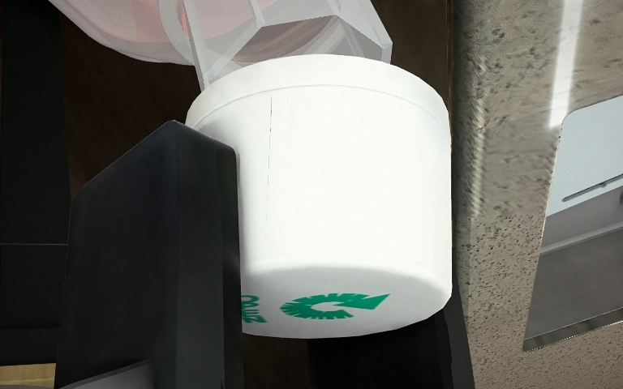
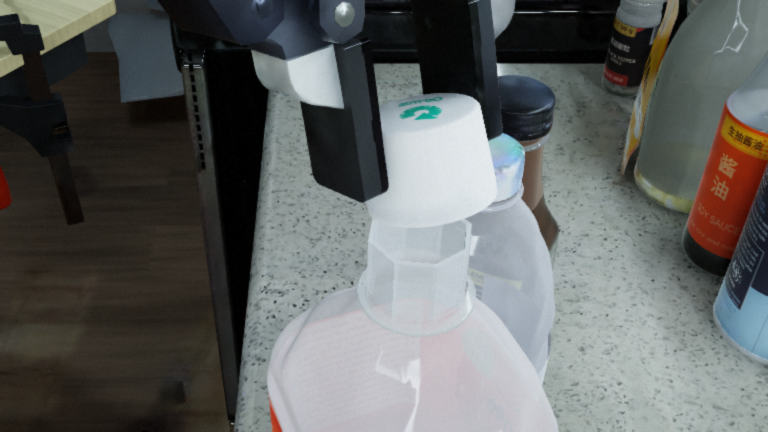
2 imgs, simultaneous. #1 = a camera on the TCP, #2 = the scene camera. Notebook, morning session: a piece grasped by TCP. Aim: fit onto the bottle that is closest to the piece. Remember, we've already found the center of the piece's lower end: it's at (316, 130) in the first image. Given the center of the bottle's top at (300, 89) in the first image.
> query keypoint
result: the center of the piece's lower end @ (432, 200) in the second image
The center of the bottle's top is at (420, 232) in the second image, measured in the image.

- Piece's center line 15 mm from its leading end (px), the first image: (318, 240)
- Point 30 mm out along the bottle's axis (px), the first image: (367, 264)
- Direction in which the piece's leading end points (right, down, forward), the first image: [-0.02, -0.91, 0.42]
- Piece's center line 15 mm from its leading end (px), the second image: (422, 144)
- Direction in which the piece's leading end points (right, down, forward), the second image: [0.18, 0.90, 0.40]
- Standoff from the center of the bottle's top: 10 mm
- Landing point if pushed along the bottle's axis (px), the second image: (429, 231)
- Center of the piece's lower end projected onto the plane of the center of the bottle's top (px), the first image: (296, 77)
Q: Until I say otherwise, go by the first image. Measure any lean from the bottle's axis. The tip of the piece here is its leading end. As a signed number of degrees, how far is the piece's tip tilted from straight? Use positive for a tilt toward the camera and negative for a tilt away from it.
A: +10°
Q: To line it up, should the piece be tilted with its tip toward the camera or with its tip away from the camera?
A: Tilt it 10° with its tip away from the camera.
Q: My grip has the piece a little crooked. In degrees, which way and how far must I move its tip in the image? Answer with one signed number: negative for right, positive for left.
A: 17°
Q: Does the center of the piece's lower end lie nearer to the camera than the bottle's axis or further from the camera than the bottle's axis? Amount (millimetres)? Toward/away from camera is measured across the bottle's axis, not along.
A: 2 mm nearer
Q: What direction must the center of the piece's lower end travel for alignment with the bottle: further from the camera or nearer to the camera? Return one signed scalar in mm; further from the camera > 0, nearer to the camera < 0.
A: 2
